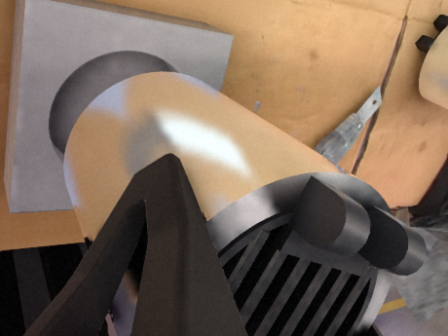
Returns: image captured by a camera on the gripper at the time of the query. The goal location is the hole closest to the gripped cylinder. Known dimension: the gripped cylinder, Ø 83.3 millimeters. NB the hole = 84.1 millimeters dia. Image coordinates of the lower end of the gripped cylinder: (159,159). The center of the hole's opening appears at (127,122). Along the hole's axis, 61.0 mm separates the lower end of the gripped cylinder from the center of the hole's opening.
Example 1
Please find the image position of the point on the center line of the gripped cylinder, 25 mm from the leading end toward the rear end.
(177,182)

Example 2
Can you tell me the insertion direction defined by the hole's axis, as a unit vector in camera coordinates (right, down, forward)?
[-0.50, -0.41, 0.76]

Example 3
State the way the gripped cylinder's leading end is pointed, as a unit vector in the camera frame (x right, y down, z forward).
[-0.48, -0.37, 0.80]

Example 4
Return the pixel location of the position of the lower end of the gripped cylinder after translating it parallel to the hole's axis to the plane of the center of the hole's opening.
(122,113)

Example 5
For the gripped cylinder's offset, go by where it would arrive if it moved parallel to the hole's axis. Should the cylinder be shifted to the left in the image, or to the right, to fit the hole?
It should be shifted to the right.

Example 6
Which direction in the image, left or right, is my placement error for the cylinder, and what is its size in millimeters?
Left, 2.1 mm

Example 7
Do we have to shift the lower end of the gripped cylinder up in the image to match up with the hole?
no

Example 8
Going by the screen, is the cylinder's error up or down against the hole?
The error is up on the screen.

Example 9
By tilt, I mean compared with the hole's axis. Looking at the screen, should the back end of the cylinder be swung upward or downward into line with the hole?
downward

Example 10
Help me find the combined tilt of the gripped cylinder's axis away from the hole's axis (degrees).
4
